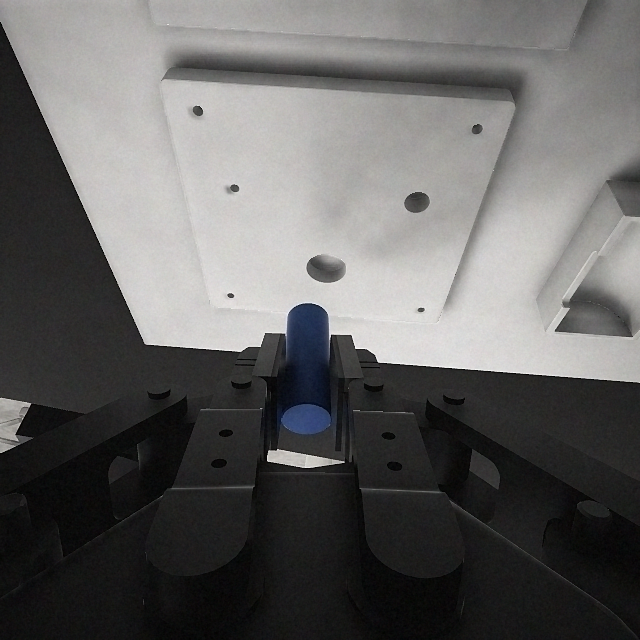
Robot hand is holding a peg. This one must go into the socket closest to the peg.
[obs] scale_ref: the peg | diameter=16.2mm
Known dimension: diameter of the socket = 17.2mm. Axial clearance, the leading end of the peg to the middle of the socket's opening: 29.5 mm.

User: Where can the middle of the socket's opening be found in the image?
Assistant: (326, 269)
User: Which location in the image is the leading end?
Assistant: (308, 318)
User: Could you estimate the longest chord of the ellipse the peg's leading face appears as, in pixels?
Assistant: 41 px
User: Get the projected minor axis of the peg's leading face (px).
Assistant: 31 px
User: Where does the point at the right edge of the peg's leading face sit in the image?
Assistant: (328, 319)
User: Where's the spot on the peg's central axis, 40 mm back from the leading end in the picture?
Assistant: (306, 397)
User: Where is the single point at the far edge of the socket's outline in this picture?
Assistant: (324, 282)
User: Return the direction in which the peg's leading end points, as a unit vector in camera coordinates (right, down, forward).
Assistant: [-0.01, -0.65, 0.76]
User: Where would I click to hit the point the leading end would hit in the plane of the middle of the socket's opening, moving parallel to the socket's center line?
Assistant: (314, 265)
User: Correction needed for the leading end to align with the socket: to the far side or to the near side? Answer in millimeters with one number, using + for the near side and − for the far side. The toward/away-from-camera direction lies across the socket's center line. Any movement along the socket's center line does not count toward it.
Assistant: -1.4
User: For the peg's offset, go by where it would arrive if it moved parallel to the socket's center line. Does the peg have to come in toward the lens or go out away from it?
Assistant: out
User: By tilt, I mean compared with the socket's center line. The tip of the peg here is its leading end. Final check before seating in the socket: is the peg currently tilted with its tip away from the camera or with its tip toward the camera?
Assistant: It is tilted with its tip 11° away from the camera.
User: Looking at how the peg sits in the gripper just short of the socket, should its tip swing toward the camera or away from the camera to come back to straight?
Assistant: Its tip should swing 11° toward the camera.
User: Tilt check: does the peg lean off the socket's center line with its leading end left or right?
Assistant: left
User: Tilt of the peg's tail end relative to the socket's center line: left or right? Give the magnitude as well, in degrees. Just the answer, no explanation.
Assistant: right, 4°
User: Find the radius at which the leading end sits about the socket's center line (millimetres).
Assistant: 5.6 mm
